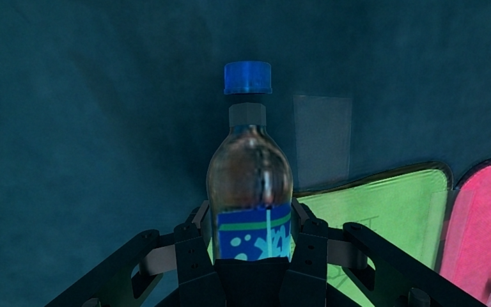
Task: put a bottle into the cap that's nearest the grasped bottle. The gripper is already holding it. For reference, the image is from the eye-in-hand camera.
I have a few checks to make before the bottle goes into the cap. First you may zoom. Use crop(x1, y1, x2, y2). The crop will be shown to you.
crop(150, 40, 320, 210)
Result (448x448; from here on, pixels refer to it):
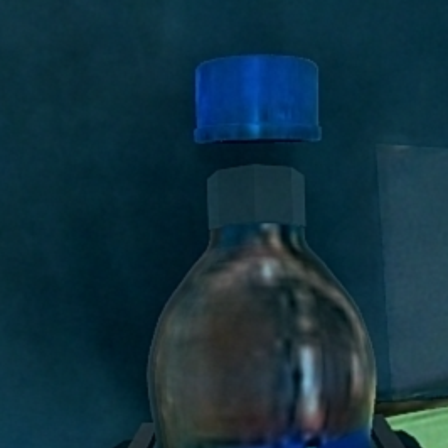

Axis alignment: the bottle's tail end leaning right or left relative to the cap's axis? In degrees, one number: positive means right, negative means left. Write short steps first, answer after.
Leading end at [255, 177]
50 mm back along its center line: [261, 364]
If it were straight, that would be at [258, 352]
The difference has a component of 2.9 px right
At about 3.56 px/mm, that's 2.9 / 3.56 = 0.8 mm
Its tail end leans asin(0.8 / 50) = 1° that way, so its leading end points left
So: 1

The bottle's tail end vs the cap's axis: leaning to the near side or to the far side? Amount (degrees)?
near side, 15°
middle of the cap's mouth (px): [257, 141]
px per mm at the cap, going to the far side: 0.2
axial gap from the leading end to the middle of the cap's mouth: 8.9 mm
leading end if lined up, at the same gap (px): [258, 178]
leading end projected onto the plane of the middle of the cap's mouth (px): [254, 142]
